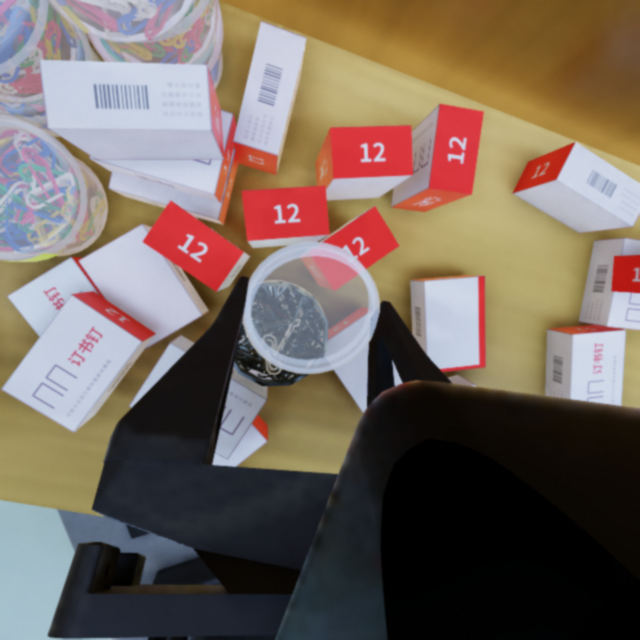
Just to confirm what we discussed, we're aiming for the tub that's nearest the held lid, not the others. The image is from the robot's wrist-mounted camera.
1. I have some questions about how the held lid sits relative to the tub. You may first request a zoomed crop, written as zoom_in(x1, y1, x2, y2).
zoom_in(140, 130, 460, 450)
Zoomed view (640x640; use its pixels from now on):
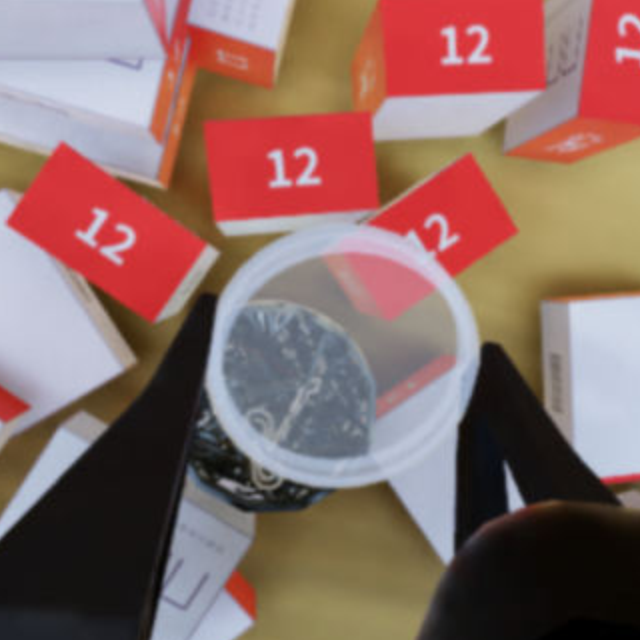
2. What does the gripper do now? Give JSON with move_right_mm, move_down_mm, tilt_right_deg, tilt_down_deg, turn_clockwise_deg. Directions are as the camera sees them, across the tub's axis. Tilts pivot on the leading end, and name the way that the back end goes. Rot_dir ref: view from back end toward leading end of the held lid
{"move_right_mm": -14.2, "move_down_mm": 14.2, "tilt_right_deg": 0, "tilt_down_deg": -16, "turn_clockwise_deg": 0}
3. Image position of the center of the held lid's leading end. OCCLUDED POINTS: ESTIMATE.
(341, 355)
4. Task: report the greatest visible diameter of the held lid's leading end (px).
265 px
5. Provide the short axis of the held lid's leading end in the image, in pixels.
244 px
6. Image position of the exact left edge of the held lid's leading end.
(206, 357)
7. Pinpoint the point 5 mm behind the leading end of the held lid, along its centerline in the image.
(344, 364)
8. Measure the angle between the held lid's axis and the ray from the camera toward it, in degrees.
23°
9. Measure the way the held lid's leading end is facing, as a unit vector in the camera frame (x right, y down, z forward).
[-0.13, -0.40, 0.91]
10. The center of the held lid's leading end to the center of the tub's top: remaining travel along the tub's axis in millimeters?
Unclear from nearly end-on: roughly 7 to 25 mm. A side view would settle it.
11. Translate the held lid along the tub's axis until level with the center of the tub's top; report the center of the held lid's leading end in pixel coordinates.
(334, 348)
